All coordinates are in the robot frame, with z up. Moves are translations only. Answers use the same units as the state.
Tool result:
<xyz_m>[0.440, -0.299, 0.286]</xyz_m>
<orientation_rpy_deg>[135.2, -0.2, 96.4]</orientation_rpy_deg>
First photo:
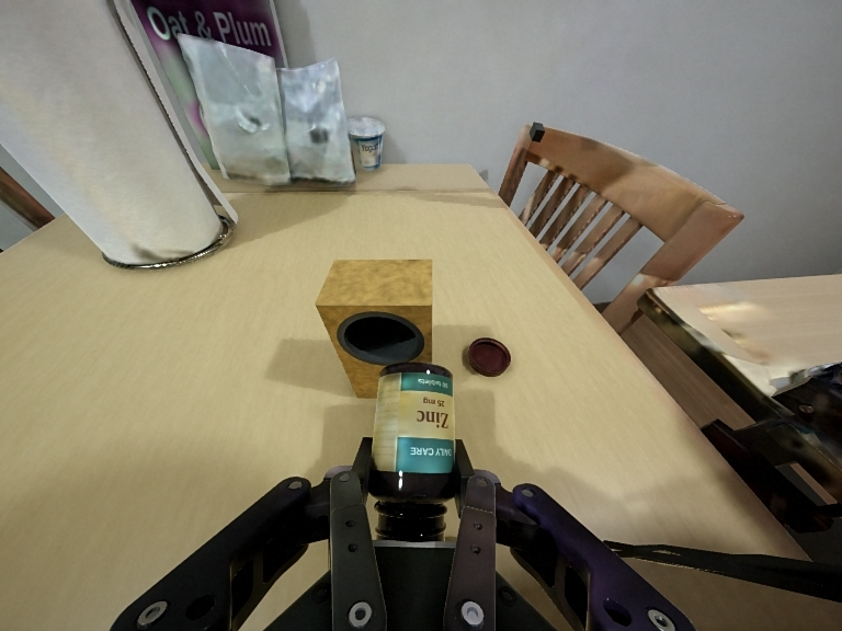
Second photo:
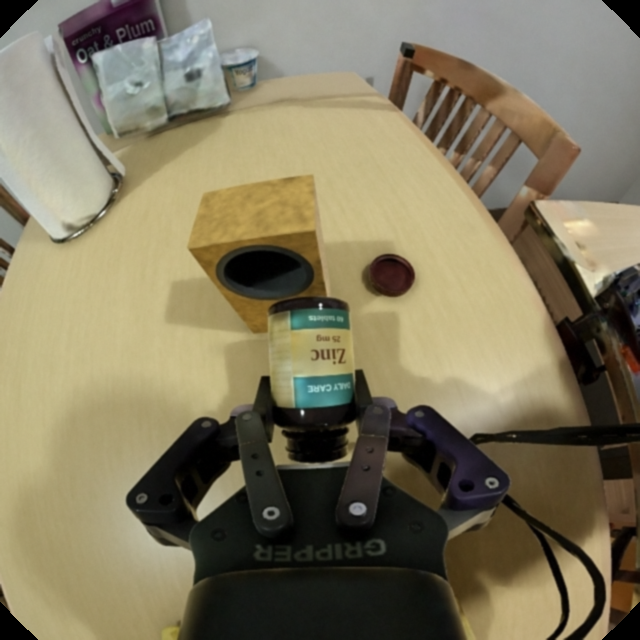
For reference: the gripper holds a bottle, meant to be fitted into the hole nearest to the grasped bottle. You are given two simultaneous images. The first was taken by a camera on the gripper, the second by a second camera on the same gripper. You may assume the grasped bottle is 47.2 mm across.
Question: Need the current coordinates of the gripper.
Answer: [0.440, -0.299, 0.286]
